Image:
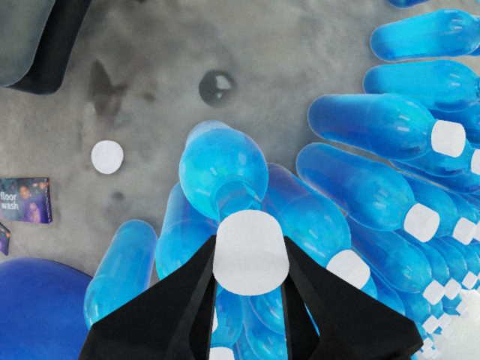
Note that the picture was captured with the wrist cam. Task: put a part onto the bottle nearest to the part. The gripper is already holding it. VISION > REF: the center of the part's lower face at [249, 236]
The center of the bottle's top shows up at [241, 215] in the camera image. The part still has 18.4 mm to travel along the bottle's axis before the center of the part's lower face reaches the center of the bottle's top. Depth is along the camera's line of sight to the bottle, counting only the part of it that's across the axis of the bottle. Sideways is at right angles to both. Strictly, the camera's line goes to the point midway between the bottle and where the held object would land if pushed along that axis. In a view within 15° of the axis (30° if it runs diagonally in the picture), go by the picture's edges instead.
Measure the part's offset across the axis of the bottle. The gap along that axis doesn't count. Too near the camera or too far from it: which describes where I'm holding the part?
Too far from it.
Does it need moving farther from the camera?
No.
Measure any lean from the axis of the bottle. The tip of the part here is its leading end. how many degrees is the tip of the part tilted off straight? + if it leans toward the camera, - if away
+4.5°
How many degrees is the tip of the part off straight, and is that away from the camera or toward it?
4.5°, toward the camera
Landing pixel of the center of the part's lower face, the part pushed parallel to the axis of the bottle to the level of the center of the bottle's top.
[242, 219]
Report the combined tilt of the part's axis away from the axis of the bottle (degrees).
13.6
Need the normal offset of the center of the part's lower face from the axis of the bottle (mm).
2
